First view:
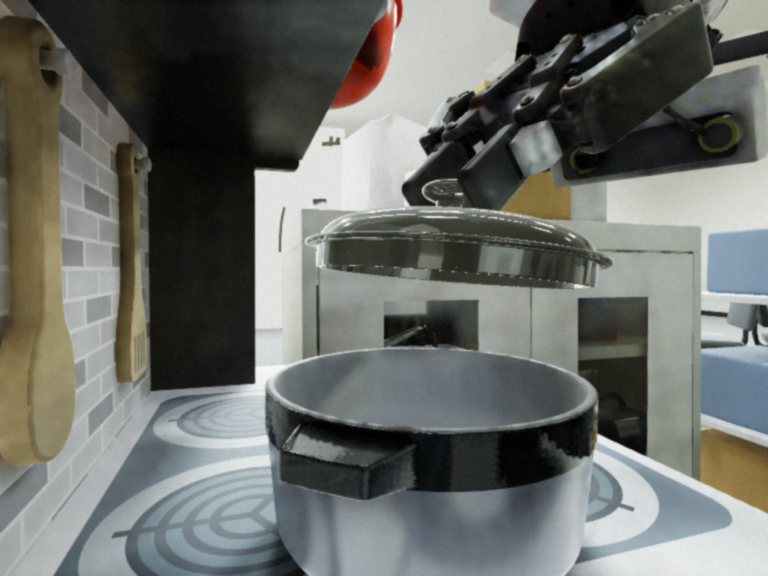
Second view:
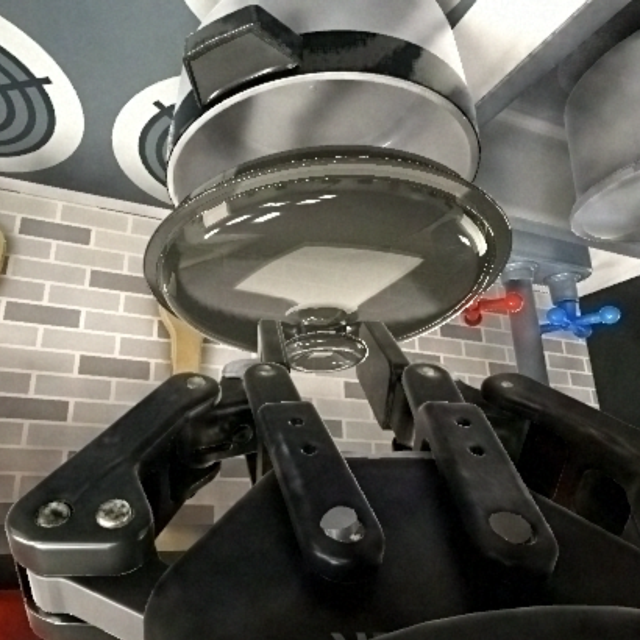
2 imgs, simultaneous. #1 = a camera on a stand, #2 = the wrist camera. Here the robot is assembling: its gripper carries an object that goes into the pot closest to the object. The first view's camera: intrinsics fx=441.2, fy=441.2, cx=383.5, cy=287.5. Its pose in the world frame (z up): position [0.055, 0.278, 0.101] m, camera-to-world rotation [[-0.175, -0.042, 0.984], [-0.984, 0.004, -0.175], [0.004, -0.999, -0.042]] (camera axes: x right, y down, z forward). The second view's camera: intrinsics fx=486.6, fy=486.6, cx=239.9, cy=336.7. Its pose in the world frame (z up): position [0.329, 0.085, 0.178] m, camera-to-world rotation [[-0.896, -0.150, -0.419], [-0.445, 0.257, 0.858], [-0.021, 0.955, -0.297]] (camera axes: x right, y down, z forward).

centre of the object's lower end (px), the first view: (449, 278)
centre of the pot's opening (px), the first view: (425, 374)
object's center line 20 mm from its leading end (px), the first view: (453, 231)
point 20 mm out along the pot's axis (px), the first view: (426, 325)
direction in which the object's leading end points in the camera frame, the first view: [-0.09, 1.00, 0.00]
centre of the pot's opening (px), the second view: (315, 193)
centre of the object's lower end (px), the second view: (316, 259)
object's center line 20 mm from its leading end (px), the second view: (319, 309)
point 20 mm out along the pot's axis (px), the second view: (316, 236)
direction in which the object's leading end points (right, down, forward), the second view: [0.01, -0.92, 0.39]
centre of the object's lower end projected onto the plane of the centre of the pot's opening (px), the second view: (314, 169)
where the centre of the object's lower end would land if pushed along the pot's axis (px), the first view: (448, 368)
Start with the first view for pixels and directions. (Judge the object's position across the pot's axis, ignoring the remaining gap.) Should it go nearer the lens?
Yes
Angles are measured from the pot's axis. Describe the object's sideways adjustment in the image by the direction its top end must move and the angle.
Left, 4°
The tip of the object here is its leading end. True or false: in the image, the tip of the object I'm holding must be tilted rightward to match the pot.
True
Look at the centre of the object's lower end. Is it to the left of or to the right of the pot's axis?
right
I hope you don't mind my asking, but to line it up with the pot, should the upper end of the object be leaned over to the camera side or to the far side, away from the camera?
Camera side
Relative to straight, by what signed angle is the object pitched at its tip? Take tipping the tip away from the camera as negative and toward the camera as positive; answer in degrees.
+3°
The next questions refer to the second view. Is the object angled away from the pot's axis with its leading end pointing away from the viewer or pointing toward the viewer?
away
